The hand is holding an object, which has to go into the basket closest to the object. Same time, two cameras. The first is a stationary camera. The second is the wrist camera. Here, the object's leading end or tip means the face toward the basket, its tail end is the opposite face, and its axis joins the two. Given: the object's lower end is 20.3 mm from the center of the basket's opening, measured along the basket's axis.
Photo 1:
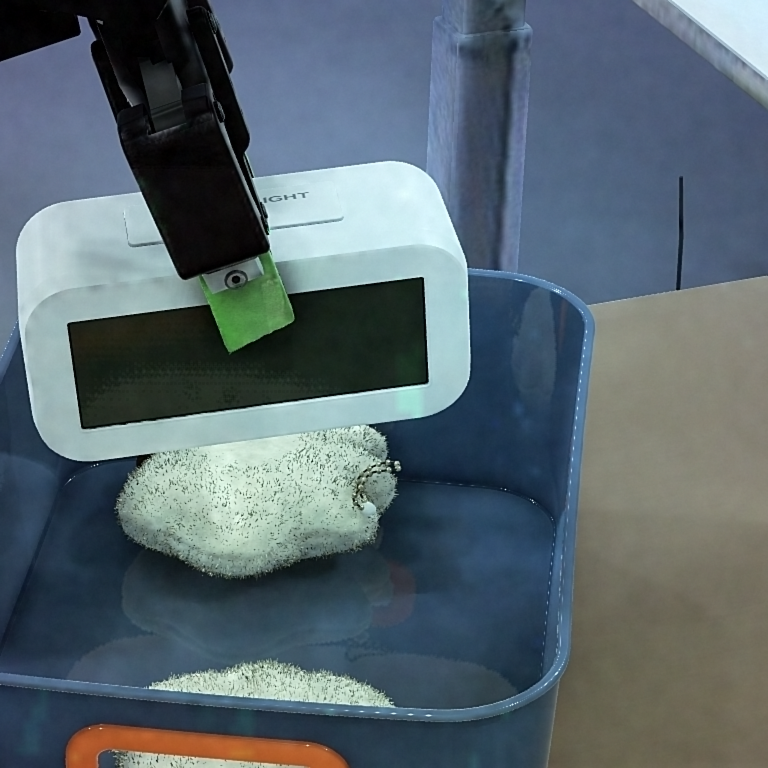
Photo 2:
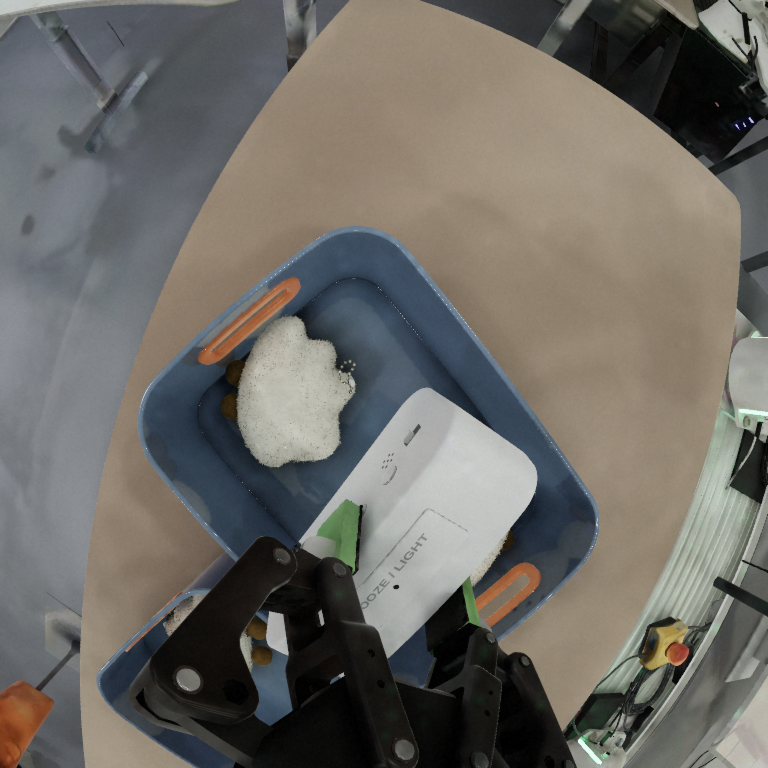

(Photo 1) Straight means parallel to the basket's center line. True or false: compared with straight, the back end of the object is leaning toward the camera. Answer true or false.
true

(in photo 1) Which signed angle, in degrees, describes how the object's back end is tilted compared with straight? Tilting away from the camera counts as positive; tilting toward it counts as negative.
-8°

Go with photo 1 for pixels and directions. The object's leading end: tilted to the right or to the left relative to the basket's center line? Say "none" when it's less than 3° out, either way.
right

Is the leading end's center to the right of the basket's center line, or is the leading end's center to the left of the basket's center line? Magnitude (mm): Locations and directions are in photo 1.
7.5 mm left

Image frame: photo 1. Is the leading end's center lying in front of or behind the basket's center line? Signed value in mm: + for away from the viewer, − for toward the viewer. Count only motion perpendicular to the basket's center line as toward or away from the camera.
3.8

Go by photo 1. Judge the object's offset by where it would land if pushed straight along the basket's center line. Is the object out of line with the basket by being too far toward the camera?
No

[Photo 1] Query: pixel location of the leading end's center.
(250, 399)

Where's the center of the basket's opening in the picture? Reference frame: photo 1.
(273, 460)

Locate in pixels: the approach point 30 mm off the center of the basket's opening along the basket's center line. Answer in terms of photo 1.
(274, 379)

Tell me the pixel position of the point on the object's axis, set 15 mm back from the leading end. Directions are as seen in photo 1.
(247, 361)

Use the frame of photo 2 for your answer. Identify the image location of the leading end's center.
(375, 507)

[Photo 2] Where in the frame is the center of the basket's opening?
(386, 491)

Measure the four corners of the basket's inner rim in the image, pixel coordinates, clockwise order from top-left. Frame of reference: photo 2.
(122, 415), (365, 208), (609, 530), (402, 699)

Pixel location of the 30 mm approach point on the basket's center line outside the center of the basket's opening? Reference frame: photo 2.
(392, 506)

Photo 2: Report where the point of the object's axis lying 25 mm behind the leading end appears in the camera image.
(382, 530)

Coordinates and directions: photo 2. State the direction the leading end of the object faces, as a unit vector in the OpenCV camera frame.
[-0.15, -0.16, 0.98]

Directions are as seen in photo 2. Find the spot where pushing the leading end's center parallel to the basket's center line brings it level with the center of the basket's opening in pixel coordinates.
(372, 496)

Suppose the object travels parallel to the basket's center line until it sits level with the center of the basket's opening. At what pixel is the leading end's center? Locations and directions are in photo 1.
(250, 454)
